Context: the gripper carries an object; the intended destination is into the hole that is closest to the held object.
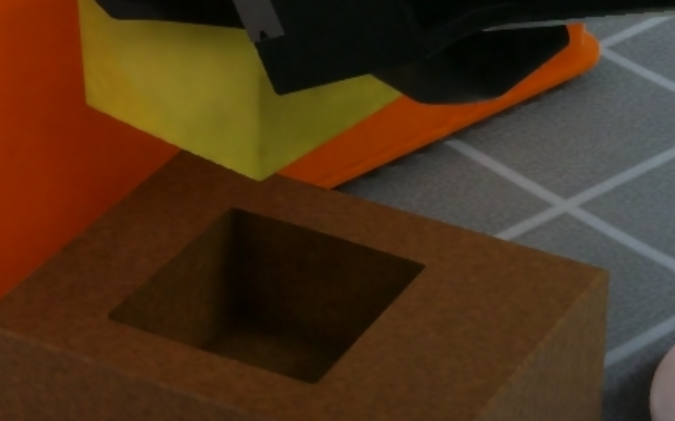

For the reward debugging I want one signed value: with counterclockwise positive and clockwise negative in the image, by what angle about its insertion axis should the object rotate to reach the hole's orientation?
11.1°
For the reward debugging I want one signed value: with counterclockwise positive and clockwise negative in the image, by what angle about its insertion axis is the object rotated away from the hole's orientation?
-11.1°
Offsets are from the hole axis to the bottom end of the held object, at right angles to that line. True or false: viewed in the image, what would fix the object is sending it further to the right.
True
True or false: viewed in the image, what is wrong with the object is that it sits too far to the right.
False
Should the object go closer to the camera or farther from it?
Closer
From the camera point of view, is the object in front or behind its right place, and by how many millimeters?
Behind, 1 mm
